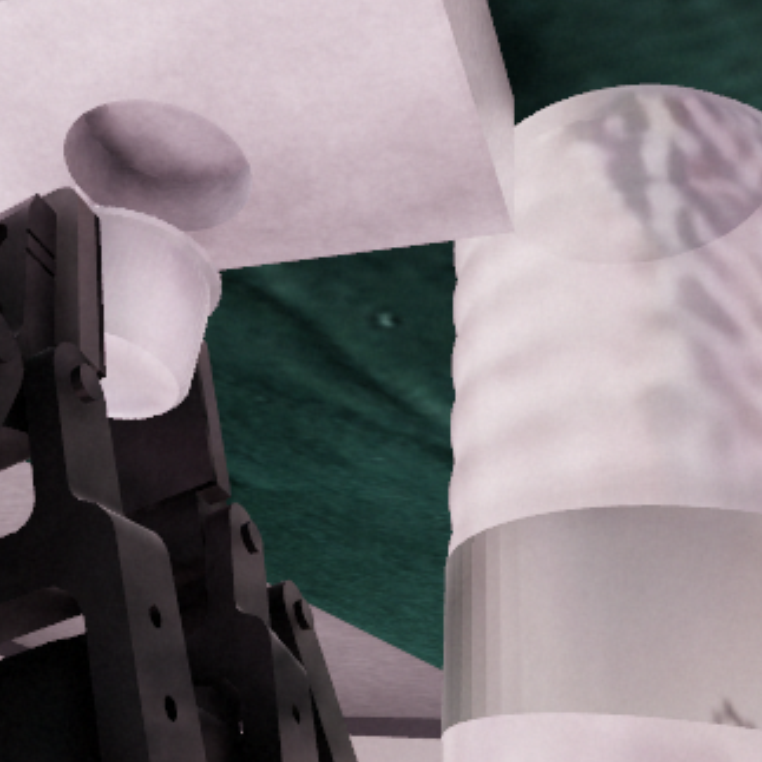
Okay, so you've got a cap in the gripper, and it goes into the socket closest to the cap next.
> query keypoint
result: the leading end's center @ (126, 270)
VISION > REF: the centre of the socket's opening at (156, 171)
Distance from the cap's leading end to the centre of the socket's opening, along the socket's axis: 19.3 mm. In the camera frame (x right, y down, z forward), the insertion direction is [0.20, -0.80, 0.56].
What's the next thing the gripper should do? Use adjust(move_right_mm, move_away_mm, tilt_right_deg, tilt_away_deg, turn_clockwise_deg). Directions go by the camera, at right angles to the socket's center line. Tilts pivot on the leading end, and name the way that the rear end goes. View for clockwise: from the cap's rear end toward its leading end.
adjust(0.2, -5.7, 1, 1, 0)
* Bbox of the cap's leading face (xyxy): [33, 205, 221, 325]
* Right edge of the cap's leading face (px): (218, 298)
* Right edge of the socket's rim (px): (248, 198)
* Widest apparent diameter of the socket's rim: 193 px
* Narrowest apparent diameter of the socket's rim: 124 px
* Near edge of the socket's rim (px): (176, 105)
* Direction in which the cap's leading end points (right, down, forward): [0.21, -0.79, 0.58]
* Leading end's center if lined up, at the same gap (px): (133, 253)
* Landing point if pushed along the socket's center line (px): (150, 189)
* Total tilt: 1°
